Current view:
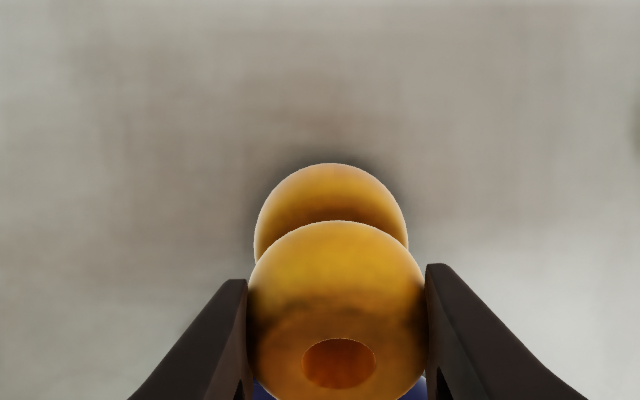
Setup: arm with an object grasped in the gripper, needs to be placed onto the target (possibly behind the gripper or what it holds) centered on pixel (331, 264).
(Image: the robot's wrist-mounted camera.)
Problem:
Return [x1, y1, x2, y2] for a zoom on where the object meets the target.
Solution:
[110, 30, 480, 400]
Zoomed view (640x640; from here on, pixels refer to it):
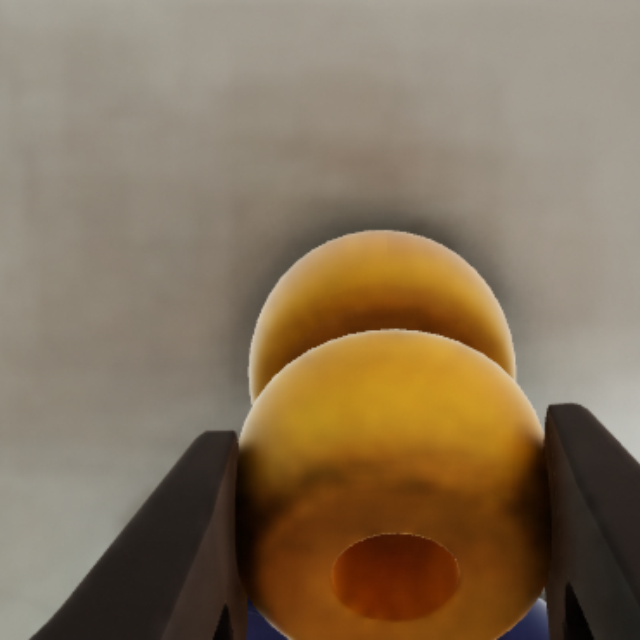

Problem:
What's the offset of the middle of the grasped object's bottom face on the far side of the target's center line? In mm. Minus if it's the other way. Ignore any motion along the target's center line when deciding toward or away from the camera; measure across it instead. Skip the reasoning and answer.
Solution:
-2.8

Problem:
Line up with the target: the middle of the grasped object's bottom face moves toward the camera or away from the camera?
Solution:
away

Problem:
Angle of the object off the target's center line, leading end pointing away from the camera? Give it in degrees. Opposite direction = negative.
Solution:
-14

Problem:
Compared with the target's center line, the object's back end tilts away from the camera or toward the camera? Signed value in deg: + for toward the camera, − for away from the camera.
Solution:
-14
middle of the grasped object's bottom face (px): x=390, y=429
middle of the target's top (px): x=383, y=405
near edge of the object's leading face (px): x=385, y=319
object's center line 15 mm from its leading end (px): x=394, y=548
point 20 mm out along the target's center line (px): x=387, y=508
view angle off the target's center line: 27°
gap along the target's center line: 10.5 mm
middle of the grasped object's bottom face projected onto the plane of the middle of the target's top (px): x=388, y=380
